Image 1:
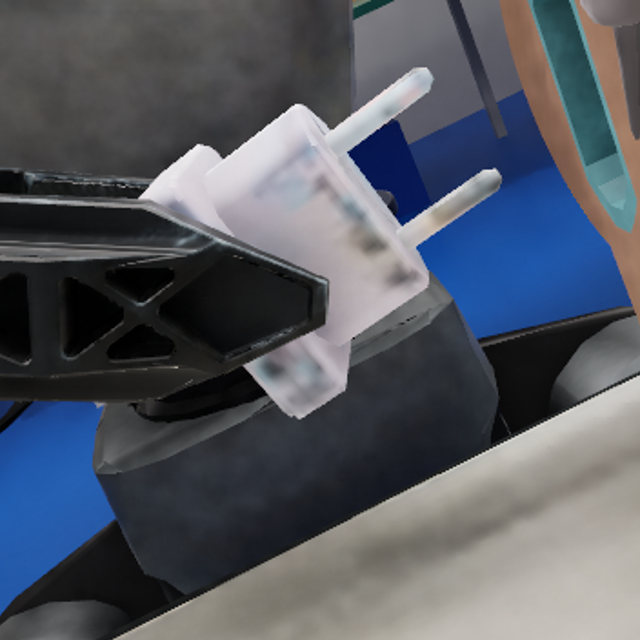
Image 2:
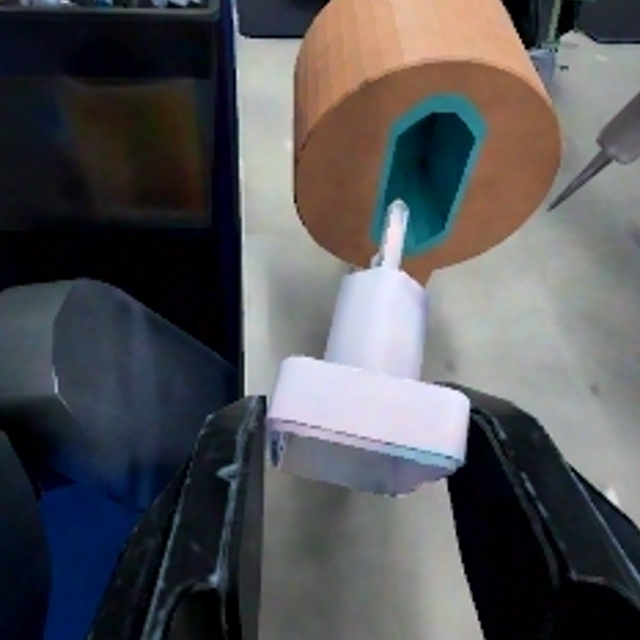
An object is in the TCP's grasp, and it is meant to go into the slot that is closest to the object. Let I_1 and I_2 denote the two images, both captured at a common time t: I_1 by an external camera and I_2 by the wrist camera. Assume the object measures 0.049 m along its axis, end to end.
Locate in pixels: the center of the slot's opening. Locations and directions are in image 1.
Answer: (579, 92)

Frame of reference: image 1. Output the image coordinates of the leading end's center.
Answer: (465, 124)

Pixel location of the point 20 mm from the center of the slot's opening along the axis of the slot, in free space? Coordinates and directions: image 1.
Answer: (452, 151)

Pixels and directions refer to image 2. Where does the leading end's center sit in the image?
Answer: (389, 231)

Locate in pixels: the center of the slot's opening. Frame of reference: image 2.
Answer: (422, 187)

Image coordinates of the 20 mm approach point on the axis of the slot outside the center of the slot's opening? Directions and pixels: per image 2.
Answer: (436, 253)

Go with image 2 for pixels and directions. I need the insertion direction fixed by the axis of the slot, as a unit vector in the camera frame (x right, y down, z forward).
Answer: [0.00, -0.81, 0.58]

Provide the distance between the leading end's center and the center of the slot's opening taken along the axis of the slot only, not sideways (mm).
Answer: 15.1 mm

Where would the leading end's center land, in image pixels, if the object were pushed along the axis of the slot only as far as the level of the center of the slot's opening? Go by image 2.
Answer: (382, 182)

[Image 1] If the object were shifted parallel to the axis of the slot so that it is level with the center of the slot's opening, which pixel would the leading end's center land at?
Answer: (555, 82)

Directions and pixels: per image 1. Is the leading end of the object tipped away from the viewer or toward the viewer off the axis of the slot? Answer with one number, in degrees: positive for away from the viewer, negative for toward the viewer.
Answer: -15

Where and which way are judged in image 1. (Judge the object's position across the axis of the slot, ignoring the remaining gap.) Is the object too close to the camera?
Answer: No.

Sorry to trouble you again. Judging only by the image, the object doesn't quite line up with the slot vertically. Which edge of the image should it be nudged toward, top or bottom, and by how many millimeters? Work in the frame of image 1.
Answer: Bottom, 2.7 mm

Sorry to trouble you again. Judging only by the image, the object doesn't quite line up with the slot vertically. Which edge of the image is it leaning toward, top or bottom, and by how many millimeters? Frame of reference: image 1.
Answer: Top, 2.7 mm

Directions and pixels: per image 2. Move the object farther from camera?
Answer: Yes

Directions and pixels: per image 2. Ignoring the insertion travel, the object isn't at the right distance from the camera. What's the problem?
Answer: It's too close to the camera.
